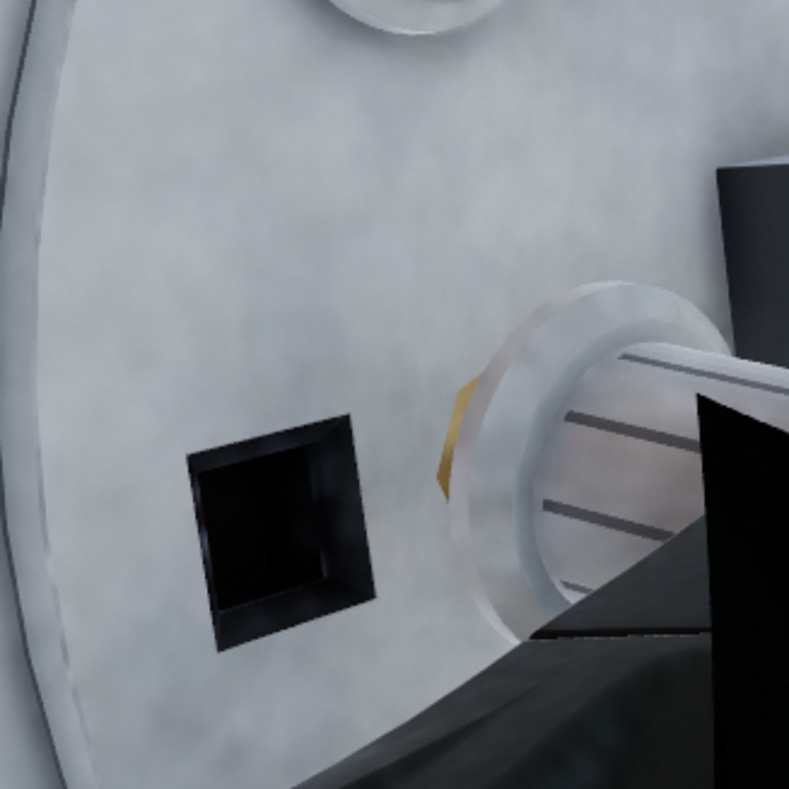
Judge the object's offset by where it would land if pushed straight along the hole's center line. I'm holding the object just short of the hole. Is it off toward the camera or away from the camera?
It's off away from the camera.
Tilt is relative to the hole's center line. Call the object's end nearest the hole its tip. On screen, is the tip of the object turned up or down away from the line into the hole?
up
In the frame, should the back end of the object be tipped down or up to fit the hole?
up
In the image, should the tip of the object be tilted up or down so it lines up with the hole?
down
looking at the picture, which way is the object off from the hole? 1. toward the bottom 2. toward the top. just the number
2
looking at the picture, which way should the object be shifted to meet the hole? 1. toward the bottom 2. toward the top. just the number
1
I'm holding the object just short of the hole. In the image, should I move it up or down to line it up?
down
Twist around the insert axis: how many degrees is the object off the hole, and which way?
22°, clockwise
